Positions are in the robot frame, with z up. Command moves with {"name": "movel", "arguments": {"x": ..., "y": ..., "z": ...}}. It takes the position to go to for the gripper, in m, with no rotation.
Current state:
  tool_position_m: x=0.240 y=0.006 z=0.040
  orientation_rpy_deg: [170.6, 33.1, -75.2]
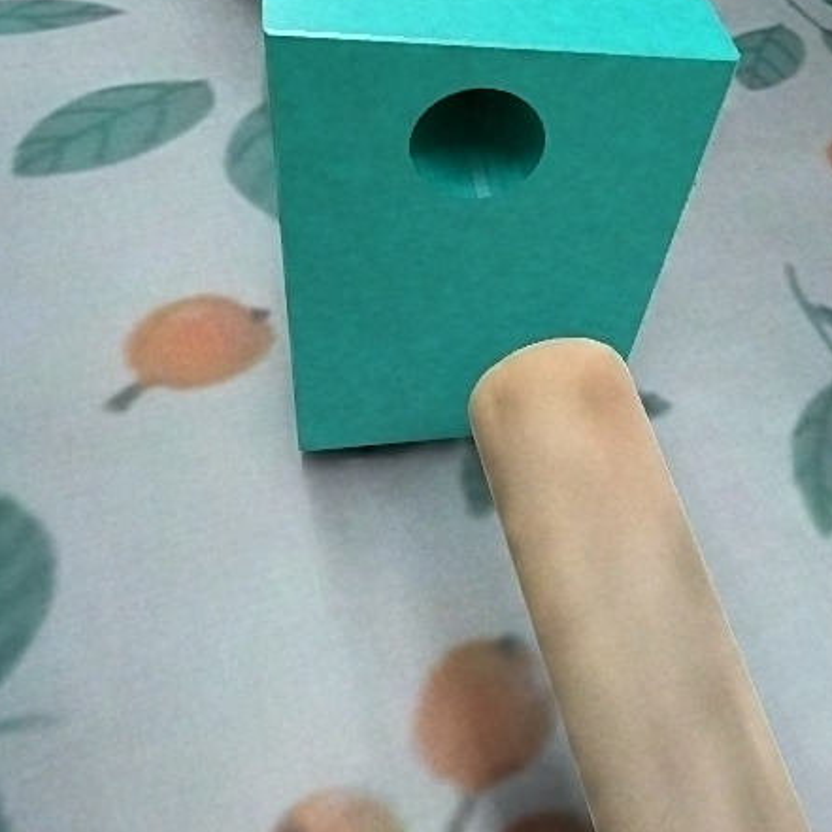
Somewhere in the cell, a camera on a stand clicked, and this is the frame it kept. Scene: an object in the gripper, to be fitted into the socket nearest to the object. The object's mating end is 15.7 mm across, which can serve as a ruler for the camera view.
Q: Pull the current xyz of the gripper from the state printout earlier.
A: x=0.240 y=0.006 z=0.040

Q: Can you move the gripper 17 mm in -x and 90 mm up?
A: {"name": "movel", "arguments": {"x": 0.223, "y": 0.006, "z": 0.130}}
